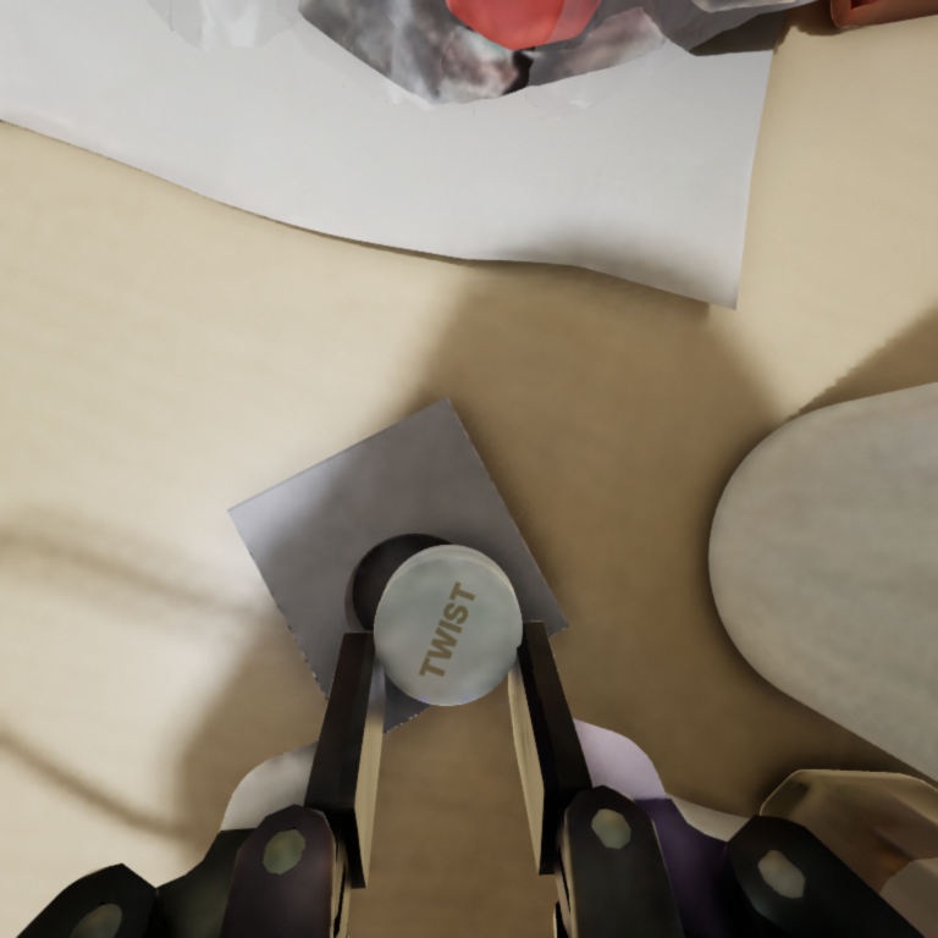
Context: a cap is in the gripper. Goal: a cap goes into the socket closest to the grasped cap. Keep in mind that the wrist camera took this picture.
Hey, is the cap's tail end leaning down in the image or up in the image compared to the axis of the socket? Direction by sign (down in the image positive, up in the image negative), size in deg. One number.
-1
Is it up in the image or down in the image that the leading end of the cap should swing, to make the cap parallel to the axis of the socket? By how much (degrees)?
up, 1°
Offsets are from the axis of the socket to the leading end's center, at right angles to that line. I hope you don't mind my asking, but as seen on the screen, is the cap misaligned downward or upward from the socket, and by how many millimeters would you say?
Downward, 2.0 mm
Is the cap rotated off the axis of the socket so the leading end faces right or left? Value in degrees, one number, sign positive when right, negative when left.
+3
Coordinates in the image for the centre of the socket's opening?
[413, 600]
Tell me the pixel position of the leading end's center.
[448, 610]
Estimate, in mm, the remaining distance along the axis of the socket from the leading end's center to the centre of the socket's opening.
Hard to tell when looking along the axis: probably 0 to 5 mm. A side view would settle it.
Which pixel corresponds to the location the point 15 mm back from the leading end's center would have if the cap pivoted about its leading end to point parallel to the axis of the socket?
[452, 626]
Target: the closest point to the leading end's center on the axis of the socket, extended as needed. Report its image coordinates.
[413, 602]
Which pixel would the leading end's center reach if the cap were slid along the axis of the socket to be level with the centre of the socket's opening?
[448, 608]
